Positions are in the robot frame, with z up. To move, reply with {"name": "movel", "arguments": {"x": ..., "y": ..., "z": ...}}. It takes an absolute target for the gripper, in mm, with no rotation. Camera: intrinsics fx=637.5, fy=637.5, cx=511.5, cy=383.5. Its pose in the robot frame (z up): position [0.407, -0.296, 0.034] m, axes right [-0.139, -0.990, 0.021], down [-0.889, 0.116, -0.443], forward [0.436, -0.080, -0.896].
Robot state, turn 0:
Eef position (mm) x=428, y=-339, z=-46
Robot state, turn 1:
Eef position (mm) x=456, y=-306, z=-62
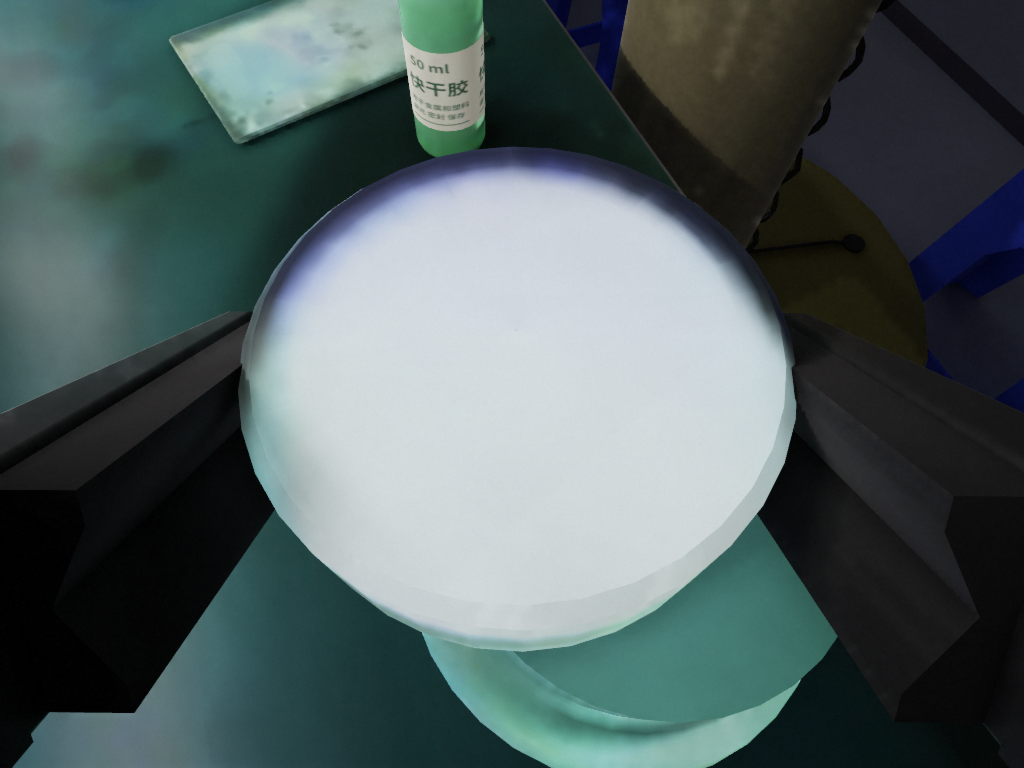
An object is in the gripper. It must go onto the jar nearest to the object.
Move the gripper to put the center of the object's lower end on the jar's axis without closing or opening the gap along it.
{"name": "movel", "arguments": {"x": 443, "y": -324, "z": -62}}

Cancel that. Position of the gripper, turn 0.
x=428, y=-339, z=-46
